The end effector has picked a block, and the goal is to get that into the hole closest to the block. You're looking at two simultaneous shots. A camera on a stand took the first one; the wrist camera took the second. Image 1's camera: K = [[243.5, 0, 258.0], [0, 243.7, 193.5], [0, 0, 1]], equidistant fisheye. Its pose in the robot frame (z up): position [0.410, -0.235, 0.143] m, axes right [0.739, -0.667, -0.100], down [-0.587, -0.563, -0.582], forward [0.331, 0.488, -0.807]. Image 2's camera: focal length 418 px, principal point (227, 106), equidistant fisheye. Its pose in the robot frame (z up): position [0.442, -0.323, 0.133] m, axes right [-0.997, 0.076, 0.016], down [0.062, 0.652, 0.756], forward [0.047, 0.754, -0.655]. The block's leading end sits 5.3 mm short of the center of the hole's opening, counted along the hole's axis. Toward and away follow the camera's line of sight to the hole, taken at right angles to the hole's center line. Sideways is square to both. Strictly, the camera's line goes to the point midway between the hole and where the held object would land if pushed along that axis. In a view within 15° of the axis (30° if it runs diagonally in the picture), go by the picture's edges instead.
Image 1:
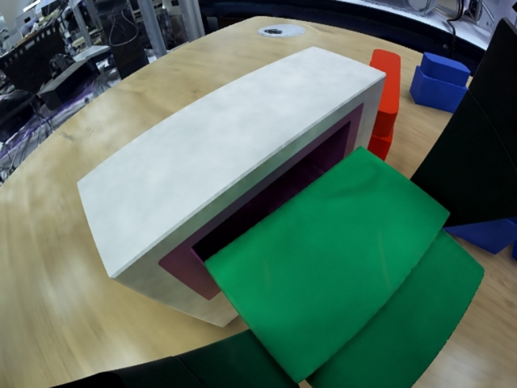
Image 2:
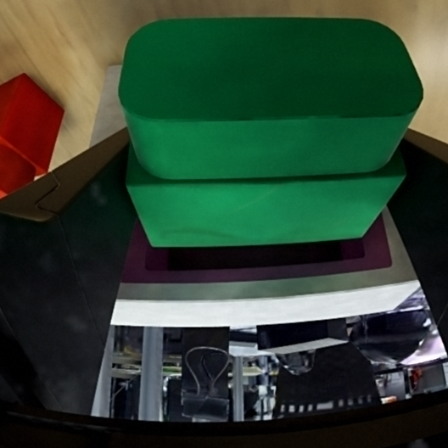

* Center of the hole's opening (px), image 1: (287, 205)
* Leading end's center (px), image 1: (295, 222)
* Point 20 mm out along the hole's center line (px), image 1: (333, 242)
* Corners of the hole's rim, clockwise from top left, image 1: (189, 248), (351, 119), (337, 181), (222, 285)
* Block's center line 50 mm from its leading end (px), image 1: (404, 329)
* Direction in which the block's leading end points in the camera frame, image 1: [-0.60, -0.59, 0.54]
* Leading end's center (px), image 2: (255, 197)
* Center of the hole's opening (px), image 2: (252, 215)
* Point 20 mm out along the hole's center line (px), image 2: (250, 183)
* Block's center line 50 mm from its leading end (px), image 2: (271, 89)
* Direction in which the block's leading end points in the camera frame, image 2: [-0.01, 0.63, 0.78]
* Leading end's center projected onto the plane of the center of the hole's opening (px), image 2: (256, 205)
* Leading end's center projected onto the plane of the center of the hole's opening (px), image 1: (284, 213)
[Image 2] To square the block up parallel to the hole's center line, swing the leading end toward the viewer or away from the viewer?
Toward
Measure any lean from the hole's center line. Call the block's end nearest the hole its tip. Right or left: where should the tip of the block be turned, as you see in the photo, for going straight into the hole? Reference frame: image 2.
right
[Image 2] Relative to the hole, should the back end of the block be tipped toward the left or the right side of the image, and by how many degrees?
Toward the left side, 5 degrees
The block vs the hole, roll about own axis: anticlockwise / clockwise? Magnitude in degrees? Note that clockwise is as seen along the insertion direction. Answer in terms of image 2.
Anticlockwise, 1°
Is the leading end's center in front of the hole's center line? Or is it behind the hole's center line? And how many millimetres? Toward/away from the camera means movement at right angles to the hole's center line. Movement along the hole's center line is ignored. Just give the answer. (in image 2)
Behind, 3.6 mm
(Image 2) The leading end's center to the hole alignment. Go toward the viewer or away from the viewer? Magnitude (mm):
Toward, 3.6 mm
